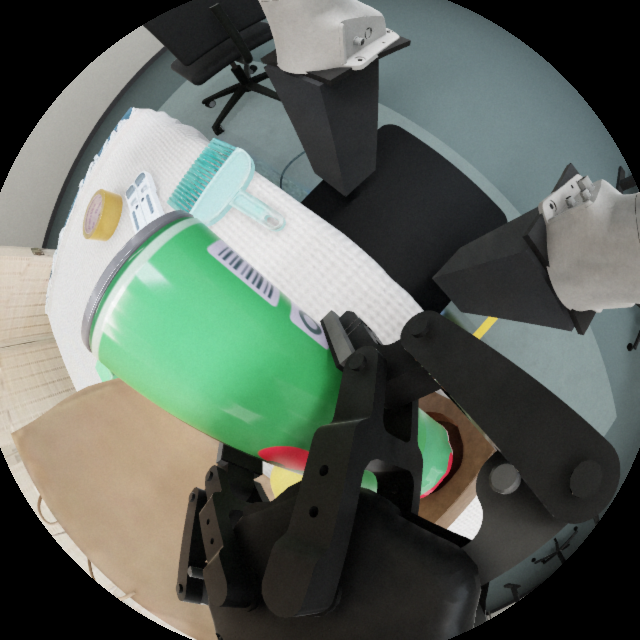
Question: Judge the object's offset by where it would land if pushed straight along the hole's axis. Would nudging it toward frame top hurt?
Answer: No
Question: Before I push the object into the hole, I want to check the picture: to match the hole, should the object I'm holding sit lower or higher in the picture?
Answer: higher
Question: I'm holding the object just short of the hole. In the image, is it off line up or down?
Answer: down
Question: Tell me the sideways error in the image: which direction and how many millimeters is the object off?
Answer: Left, 7 mm
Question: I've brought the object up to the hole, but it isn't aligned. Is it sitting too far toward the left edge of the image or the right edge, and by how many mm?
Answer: The left edge, 7 mm
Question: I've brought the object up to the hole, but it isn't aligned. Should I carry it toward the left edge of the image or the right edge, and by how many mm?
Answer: The right edge, 7 mm
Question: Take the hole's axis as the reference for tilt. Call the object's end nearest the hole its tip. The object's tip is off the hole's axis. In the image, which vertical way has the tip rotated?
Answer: Up
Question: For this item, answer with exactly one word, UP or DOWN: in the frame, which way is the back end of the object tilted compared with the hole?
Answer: DOWN
